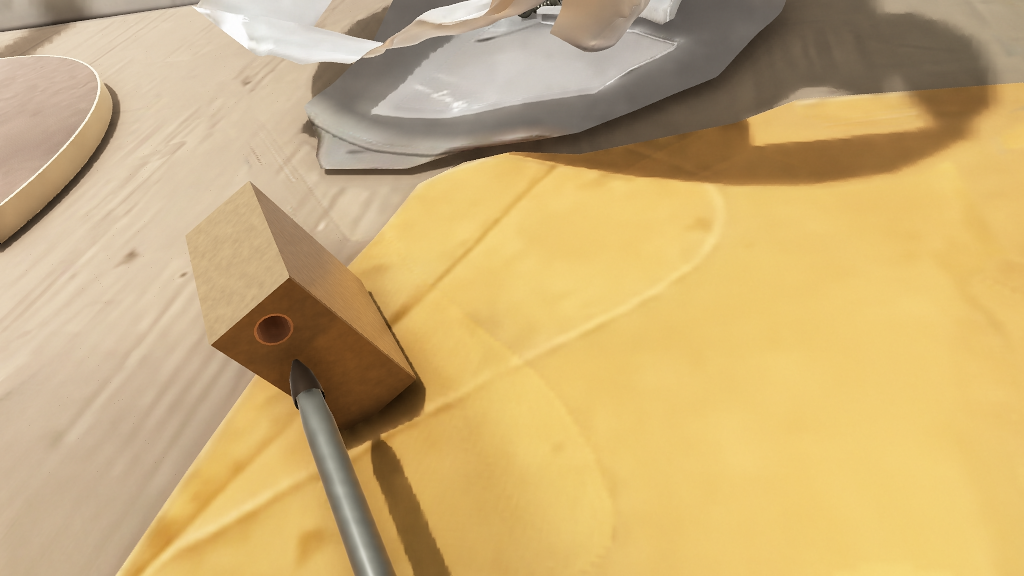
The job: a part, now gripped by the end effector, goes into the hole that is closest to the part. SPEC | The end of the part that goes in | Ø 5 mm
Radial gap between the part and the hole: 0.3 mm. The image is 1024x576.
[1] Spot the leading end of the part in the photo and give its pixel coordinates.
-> (295, 361)
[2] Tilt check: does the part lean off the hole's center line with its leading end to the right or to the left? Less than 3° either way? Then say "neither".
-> neither
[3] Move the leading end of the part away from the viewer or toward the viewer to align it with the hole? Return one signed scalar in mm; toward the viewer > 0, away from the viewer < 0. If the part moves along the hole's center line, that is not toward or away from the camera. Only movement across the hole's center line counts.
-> 7.1
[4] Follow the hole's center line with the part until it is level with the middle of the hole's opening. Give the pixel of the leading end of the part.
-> (293, 356)
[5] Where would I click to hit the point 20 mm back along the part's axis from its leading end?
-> (325, 442)
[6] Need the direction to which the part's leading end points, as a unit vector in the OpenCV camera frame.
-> [-0.46, -0.55, 0.70]
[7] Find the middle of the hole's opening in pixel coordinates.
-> (273, 329)
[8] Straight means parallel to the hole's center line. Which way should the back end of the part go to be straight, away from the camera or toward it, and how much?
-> Toward the camera, 3 degrees.
